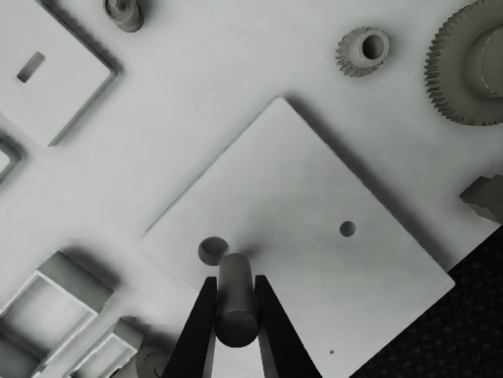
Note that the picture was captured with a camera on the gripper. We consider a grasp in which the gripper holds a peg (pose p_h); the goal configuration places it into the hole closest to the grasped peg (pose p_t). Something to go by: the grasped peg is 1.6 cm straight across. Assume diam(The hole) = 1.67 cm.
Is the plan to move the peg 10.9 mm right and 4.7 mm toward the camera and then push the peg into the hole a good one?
No. That move goes the wrong way. Shift the peg 10.9 mm left and 4.7 mm toward the camera. Then guide it straight in.
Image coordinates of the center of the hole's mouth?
(214,251)
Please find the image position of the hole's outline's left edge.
(198,251)
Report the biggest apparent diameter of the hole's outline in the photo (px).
32 px
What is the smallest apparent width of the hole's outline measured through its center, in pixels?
29 px
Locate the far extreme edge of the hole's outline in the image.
(214,266)
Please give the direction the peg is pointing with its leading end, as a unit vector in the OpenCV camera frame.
[-0.07, -0.21, 0.98]
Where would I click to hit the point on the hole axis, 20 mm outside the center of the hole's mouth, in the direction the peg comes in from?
(212,269)
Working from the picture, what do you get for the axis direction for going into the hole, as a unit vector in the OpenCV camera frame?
[-0.08, -0.24, 0.97]
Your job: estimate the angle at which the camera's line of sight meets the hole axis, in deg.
25.0°
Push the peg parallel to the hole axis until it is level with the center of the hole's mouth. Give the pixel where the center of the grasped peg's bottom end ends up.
(234,259)
